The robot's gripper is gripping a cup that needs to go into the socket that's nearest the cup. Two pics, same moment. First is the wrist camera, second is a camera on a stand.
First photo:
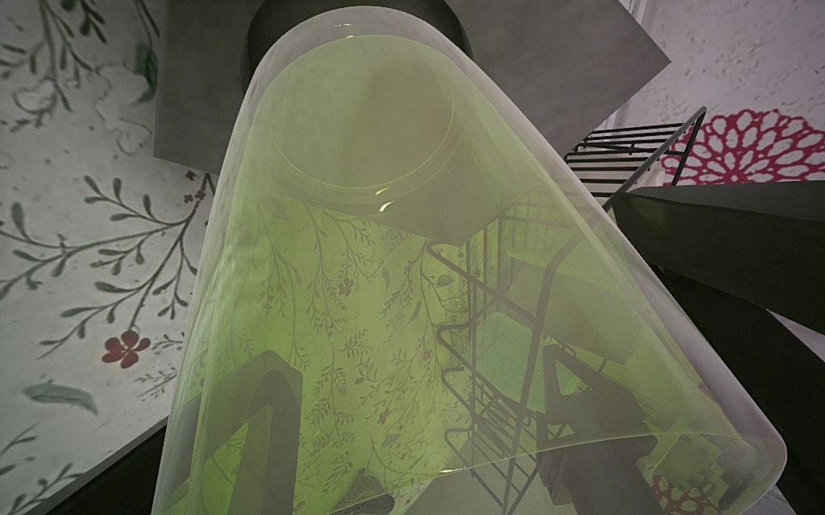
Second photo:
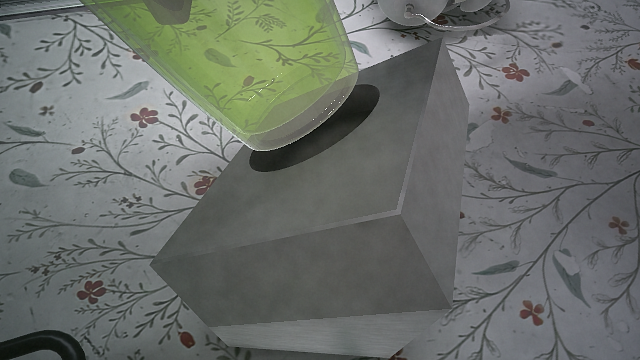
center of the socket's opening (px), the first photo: x=364, y=104
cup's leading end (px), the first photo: x=365, y=123
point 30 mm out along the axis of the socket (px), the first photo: x=371, y=170
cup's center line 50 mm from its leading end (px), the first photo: x=404, y=276
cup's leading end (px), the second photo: x=301, y=105
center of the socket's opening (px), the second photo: x=312, y=125
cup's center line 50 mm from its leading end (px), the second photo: x=231, y=10
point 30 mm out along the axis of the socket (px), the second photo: x=278, y=69
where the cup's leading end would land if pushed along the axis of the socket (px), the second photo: x=313, y=124
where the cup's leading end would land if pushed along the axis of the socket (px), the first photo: x=363, y=103
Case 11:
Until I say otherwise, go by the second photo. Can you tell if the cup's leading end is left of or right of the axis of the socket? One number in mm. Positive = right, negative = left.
+0.6
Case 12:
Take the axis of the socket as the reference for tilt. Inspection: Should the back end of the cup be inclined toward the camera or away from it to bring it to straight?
The back end should be inclined 6° away from the camera.
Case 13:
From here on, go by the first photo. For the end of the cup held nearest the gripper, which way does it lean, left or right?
right
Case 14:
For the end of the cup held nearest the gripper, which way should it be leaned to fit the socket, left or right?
left
